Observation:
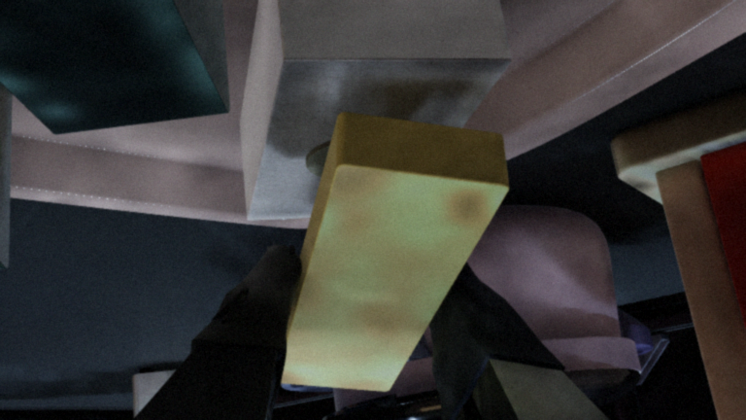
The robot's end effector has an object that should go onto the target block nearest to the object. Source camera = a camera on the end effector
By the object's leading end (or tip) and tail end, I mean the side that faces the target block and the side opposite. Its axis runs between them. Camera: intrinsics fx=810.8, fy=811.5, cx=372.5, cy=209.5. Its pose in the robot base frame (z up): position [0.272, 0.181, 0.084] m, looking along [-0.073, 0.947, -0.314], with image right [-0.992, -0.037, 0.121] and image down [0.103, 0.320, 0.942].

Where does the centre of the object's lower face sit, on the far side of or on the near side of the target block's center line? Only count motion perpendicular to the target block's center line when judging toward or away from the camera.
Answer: far side
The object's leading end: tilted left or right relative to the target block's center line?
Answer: right
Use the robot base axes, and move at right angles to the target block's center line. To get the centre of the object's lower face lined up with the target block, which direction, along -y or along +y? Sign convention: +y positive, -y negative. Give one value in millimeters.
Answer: -2
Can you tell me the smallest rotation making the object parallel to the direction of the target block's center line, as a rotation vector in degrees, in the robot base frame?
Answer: [-16, -7, 0]
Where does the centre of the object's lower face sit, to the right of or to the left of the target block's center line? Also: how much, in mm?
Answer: 0 mm
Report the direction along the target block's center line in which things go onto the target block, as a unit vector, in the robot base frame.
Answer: [0.00, 0.00, -1.00]
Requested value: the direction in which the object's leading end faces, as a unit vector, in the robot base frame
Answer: [-0.12, 0.28, -0.95]
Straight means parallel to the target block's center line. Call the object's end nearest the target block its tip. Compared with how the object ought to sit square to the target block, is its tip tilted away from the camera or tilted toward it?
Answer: Away from the camera
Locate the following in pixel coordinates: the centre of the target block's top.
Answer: (357, 162)
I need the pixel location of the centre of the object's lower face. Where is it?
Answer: (369, 257)
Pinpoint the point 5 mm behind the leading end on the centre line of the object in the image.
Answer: (369, 281)
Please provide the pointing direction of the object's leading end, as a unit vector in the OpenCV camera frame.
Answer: [0.00, -0.82, 0.57]
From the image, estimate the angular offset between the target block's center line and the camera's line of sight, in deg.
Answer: 68°
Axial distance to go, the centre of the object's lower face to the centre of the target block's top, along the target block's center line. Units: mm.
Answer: 18 mm
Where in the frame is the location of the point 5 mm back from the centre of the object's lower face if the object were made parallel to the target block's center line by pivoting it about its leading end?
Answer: (372, 284)
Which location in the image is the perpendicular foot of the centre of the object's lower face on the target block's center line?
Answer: (368, 254)
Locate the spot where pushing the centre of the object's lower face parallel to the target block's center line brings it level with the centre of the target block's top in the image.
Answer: (357, 166)
